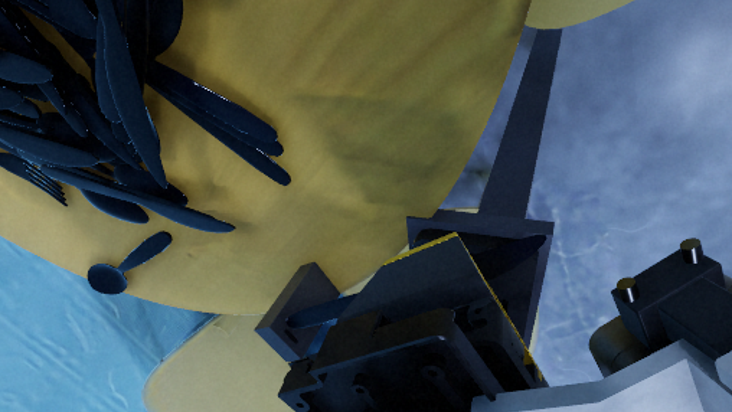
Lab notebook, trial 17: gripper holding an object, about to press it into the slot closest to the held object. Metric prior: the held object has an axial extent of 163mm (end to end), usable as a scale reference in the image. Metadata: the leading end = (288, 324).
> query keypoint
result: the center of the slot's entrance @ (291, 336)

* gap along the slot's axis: 0.4 mm
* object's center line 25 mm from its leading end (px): (318, 315)

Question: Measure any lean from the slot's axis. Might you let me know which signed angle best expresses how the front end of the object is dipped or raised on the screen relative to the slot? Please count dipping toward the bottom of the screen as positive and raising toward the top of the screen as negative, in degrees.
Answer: +3.9°

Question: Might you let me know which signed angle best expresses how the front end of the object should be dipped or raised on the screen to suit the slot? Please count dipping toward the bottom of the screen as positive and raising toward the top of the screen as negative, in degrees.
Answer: -3.9°
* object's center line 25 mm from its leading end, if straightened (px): (317, 318)
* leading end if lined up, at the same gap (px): (291, 336)
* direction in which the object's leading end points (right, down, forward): [-0.84, 0.23, 0.50]
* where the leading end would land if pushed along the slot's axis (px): (288, 324)

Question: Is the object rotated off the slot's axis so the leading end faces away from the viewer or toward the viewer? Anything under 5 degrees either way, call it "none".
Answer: none

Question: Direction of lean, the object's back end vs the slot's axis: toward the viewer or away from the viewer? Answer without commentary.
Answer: away
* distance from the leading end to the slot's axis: 7.8 mm
